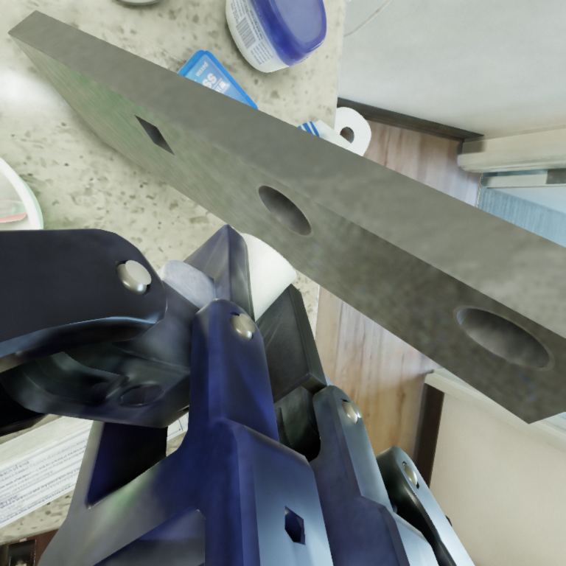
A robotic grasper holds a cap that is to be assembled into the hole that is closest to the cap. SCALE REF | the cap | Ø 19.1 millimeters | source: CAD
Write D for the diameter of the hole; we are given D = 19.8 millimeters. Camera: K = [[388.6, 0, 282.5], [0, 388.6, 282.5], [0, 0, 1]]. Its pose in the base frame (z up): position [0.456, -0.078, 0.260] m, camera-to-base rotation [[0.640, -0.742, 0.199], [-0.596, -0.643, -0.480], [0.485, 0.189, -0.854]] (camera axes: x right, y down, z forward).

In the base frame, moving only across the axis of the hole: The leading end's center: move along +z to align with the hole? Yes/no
no
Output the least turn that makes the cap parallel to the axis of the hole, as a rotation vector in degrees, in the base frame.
[0, -1, -4]
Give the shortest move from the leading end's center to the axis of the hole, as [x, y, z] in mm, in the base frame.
[0.0, 2.0, -7.5]
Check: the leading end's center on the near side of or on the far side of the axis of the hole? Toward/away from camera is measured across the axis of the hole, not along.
near side
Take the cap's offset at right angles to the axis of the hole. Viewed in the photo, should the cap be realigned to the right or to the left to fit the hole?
Left
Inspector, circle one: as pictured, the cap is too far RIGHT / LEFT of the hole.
Right
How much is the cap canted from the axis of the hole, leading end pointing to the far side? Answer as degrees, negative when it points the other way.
-0.7
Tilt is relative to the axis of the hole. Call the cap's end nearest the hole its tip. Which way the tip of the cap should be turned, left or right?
It should be turned to the right.
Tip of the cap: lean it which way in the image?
Right
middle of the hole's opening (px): (284, 211)
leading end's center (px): (268, 254)
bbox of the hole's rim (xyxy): [258, 185, 310, 235]
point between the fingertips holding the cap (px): (237, 281)
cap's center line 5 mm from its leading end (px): (257, 269)
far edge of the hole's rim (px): (277, 219)
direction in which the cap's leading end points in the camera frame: [0.59, -0.79, 0.18]
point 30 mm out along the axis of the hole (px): (214, 288)
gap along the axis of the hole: 14 mm
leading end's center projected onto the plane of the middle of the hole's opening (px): (301, 217)
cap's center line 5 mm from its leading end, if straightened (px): (256, 268)
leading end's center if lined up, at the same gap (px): (252, 246)
